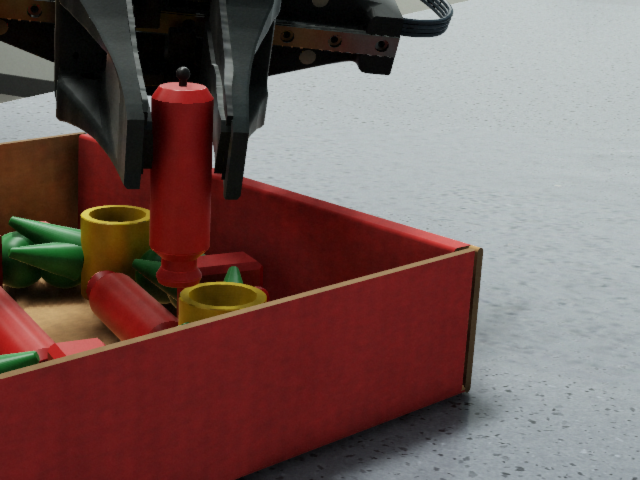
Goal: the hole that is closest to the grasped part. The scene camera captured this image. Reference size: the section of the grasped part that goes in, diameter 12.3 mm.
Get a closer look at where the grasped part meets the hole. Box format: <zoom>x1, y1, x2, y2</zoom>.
<zoom>60, 130, 300, 370</zoom>
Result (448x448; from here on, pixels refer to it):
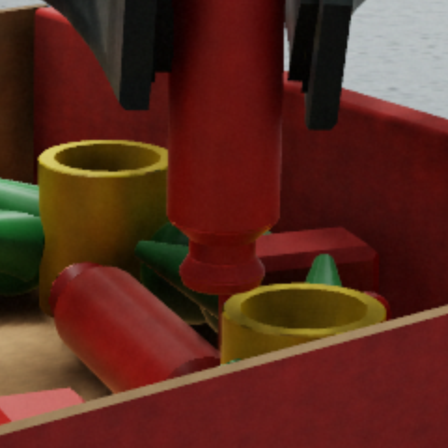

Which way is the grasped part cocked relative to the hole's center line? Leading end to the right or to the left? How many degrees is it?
0 degrees

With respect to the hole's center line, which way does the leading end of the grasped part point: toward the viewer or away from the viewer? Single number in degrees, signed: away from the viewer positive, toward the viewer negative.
0

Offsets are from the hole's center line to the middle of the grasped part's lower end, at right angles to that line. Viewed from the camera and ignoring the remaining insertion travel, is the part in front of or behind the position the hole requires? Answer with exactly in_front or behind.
in_front

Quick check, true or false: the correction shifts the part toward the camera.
False
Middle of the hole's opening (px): (304, 308)
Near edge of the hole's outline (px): (305, 329)
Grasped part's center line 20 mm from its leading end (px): (224, 149)
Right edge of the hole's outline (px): (368, 309)
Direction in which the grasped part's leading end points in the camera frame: [-0.05, 0.96, 0.28]
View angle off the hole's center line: 71 degrees
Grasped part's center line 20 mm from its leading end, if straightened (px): (223, 149)
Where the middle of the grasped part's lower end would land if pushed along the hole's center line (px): (221, 316)
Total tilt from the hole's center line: 0 degrees
